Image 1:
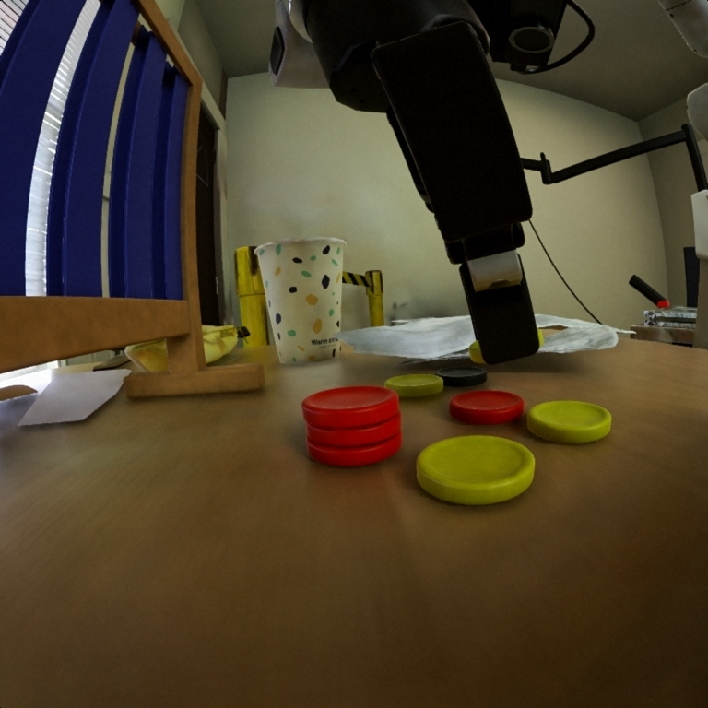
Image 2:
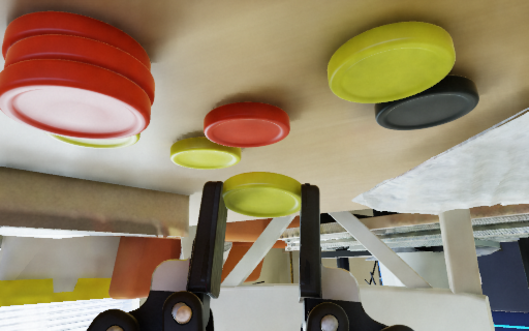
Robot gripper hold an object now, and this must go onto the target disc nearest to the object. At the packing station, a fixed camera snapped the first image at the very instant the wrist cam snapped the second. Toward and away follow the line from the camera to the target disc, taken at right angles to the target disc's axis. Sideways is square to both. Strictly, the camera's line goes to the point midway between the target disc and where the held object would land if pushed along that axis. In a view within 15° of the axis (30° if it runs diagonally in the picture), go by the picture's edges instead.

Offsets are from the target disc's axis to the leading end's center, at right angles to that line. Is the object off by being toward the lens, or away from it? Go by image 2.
Away from the lens, 9.2 mm.

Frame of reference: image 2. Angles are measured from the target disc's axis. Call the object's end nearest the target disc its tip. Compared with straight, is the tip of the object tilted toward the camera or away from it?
The tip is tilted 12° away from the camera.
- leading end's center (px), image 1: (507, 350)
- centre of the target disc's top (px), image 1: (486, 399)
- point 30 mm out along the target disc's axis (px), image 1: (485, 326)
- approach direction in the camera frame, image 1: [0.08, 0.99, 0.13]
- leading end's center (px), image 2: (263, 189)
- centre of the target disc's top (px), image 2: (247, 134)
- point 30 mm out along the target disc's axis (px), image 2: (249, 215)
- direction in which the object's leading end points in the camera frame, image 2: [0.04, -0.88, 0.47]
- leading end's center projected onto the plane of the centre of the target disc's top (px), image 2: (261, 142)
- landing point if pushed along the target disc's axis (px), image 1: (507, 395)
